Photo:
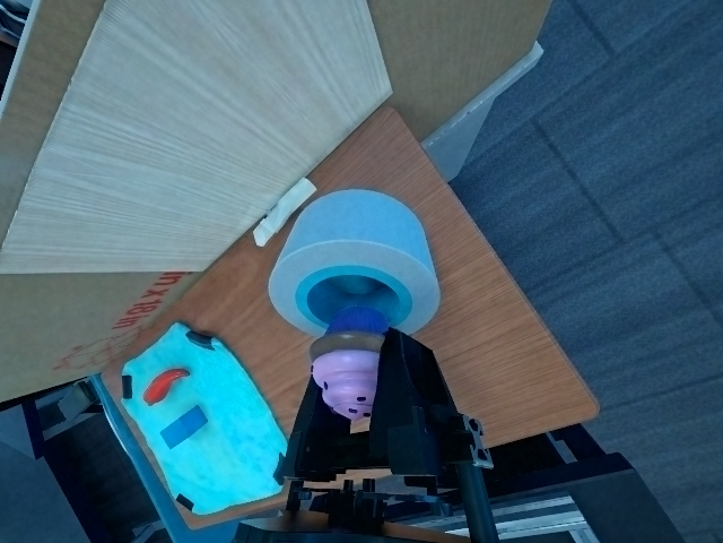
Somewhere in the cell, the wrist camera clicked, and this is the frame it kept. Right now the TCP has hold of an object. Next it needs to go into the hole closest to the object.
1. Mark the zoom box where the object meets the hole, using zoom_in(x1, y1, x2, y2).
zoom_in(240, 230, 480, 470)
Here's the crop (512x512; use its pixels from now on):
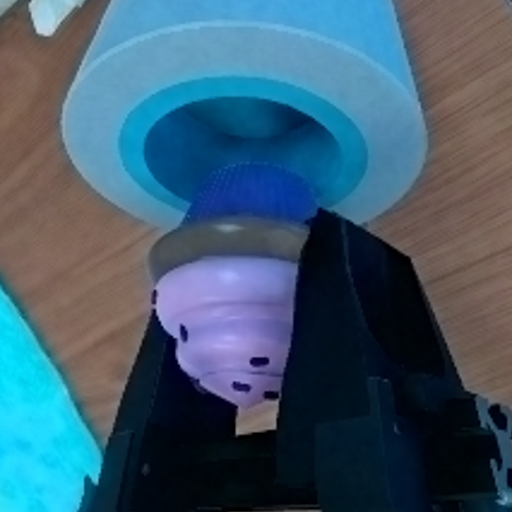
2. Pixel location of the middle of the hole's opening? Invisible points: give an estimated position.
x=243, y=164
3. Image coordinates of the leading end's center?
x=257, y=192
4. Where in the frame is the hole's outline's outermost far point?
x=240, y=214
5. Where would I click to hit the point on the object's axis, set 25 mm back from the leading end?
x=252, y=281
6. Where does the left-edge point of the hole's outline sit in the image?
x=143, y=158
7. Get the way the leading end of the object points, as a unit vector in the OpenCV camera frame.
[0.04, -0.70, 0.71]
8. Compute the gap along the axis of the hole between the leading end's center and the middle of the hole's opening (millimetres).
1.6
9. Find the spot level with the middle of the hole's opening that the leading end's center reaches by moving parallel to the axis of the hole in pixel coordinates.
x=257, y=187
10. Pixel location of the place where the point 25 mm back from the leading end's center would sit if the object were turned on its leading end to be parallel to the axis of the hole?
x=252, y=282
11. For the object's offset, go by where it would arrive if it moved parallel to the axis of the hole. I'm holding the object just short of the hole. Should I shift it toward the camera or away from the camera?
I should shift it toward the camera.
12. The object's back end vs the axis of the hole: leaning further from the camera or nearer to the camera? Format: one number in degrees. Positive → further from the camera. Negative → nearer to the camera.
-0.9
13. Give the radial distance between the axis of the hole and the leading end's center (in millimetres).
11.2
